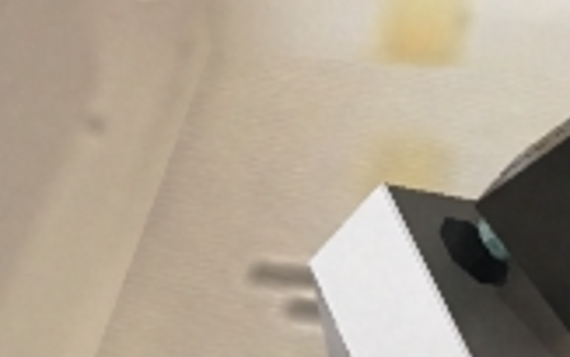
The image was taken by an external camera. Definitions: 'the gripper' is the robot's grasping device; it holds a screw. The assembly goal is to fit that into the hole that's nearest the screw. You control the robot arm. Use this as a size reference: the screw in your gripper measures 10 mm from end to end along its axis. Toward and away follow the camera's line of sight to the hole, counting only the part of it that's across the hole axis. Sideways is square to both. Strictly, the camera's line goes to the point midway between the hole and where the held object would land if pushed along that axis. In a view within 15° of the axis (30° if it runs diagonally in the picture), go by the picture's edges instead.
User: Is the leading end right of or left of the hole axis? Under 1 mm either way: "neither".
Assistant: neither
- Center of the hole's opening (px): [474, 251]
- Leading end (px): [488, 241]
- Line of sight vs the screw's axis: 70 deg
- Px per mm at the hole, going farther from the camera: 4.5
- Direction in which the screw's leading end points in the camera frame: [-0.80, 0.52, 0.30]
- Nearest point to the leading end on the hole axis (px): [486, 238]
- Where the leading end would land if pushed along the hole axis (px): [475, 254]
